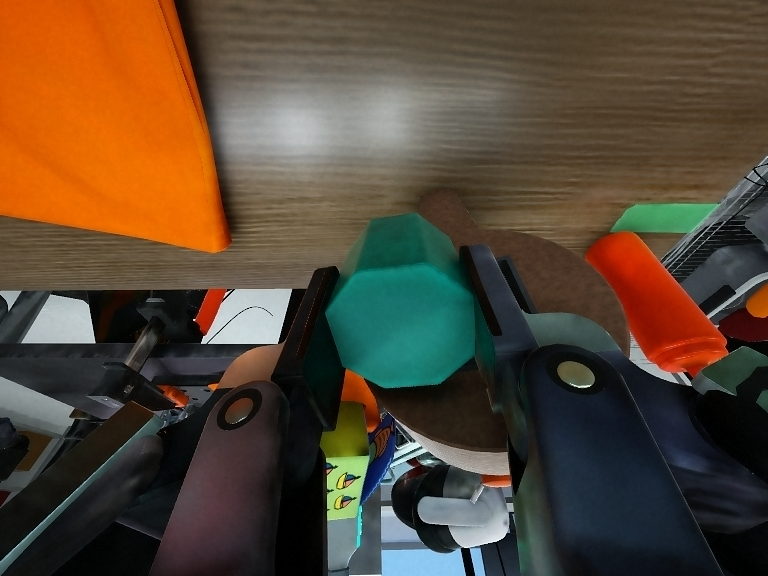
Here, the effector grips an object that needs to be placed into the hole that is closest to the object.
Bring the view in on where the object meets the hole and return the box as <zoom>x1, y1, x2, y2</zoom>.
<zoom>210, 146, 640, 576</zoom>
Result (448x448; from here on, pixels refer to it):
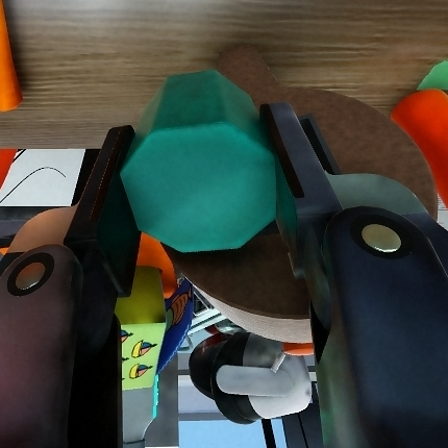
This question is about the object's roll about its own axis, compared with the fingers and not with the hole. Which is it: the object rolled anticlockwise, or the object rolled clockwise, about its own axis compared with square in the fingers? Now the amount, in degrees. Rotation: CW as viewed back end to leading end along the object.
0°
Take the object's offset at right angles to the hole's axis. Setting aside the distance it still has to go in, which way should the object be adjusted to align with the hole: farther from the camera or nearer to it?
Farther
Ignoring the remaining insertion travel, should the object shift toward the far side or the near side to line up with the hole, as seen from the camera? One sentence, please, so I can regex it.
It should shift toward the far side.
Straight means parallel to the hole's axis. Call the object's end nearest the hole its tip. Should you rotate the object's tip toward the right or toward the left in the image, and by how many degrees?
Toward the right, 10°
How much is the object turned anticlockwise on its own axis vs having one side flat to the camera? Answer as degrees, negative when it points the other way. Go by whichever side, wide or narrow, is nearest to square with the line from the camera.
-3
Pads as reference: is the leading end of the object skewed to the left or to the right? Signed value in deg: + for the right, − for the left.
0
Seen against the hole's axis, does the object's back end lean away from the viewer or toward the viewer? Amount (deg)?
Away, 18°
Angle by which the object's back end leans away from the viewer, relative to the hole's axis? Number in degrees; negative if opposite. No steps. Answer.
+18
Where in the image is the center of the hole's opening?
(270, 170)
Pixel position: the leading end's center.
(207, 200)
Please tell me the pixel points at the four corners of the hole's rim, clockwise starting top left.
(212, 140), (308, 118), (353, 214), (224, 234)
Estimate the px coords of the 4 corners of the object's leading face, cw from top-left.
(182, 169), (229, 163), (245, 248), (175, 253)
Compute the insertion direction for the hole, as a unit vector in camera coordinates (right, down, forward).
[0.31, 0.63, 0.71]
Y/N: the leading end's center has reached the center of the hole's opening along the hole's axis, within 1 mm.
No
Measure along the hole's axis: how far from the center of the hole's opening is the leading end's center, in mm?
13 mm
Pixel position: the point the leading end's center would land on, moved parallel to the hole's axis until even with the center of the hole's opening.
(215, 218)
